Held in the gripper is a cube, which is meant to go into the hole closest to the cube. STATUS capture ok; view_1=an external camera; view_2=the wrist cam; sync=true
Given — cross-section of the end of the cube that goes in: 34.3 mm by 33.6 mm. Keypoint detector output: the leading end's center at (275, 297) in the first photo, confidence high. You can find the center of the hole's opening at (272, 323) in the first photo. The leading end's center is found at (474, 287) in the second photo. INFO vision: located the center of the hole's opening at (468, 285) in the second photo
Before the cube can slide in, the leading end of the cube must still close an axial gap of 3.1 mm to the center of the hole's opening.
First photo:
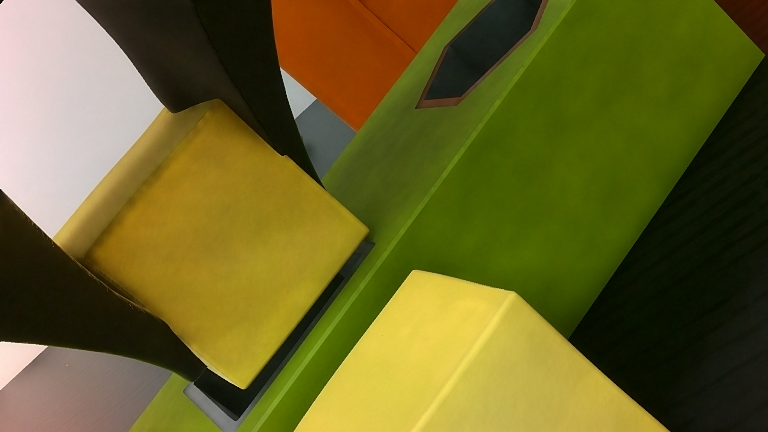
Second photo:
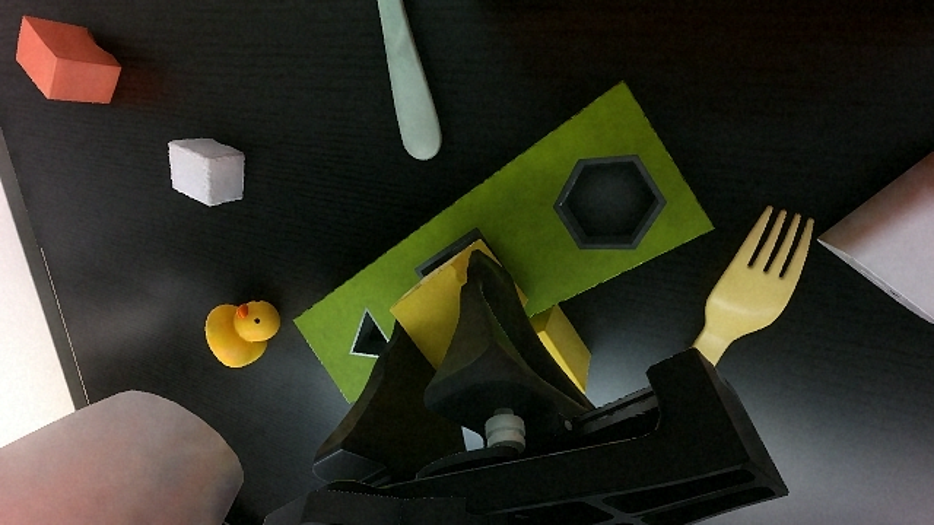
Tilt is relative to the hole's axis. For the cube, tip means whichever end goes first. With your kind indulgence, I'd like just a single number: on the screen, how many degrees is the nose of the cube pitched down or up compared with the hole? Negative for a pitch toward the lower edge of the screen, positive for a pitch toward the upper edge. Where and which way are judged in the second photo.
+2°

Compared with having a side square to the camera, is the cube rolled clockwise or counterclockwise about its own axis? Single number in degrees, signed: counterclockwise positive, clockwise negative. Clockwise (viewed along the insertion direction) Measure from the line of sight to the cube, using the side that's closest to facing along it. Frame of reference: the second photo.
-18

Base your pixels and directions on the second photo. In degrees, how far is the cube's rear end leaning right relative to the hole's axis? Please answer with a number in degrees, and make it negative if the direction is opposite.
+4

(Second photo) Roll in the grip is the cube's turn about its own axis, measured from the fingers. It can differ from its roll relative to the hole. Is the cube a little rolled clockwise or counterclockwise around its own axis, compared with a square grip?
Clockwise

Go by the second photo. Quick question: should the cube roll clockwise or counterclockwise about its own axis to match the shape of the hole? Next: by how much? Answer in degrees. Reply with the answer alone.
2 degrees clockwise

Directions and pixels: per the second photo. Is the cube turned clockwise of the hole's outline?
No.

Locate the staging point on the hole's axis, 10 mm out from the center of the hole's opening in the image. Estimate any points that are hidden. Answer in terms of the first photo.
(230, 290)

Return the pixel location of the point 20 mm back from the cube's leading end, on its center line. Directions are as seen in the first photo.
(193, 226)

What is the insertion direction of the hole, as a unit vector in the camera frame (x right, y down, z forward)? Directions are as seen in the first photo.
[0.72, 0.61, 0.32]

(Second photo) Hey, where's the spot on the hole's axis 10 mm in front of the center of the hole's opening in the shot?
(459, 293)

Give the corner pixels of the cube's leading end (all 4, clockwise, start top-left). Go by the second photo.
(424, 277), (481, 236), (528, 299), (468, 334)

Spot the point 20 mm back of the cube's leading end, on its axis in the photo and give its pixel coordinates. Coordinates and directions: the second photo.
(460, 307)

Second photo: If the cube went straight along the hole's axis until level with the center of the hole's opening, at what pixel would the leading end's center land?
(477, 285)

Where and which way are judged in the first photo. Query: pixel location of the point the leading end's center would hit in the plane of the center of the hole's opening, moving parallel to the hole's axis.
(288, 307)
